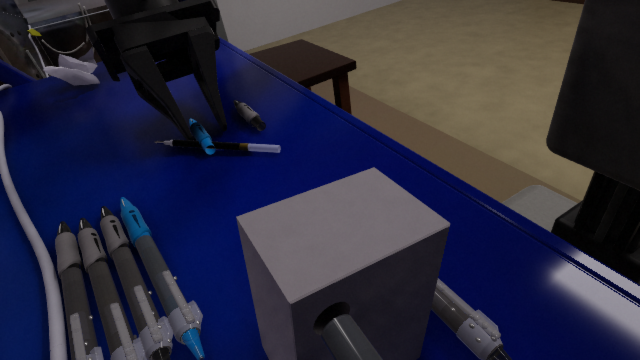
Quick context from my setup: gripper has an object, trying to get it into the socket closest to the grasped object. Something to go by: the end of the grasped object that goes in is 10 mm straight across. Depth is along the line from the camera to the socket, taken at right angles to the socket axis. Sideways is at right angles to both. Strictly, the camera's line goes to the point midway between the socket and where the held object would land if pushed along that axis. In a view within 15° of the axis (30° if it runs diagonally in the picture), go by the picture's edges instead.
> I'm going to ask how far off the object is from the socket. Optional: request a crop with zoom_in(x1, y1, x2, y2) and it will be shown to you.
zoom_in(290, 260, 390, 360)
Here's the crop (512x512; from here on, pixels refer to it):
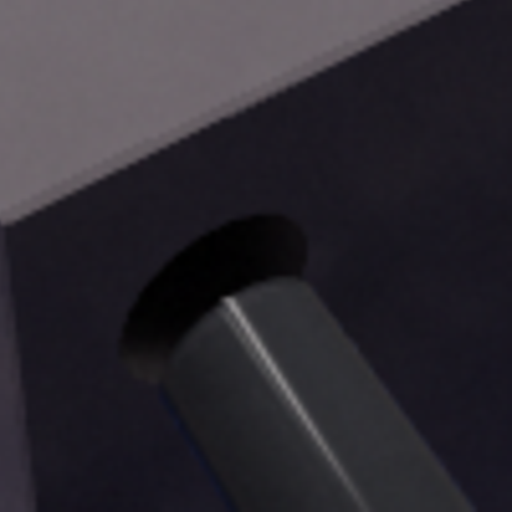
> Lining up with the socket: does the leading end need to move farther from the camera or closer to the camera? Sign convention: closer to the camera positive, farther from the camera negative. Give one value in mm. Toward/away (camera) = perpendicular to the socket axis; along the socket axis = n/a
+2.5
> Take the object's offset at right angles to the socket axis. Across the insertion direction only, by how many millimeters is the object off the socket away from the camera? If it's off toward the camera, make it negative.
+2.5 mm
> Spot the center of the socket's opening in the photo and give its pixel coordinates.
(215, 299)
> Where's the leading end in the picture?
(238, 346)
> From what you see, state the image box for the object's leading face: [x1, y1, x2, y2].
[159, 277, 315, 413]
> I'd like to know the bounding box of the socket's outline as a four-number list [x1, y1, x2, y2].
[119, 214, 307, 382]
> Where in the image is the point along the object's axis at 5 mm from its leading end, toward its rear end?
(290, 422)
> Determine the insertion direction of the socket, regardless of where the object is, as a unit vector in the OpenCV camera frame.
[-0.50, -0.47, 0.72]
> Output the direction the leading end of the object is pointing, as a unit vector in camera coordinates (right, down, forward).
[-0.50, -0.49, 0.71]
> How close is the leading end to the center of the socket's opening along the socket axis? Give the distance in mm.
1.6 mm
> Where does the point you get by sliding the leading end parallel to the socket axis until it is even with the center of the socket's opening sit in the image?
(222, 323)
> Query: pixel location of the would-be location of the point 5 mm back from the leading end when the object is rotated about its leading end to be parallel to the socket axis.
(290, 420)
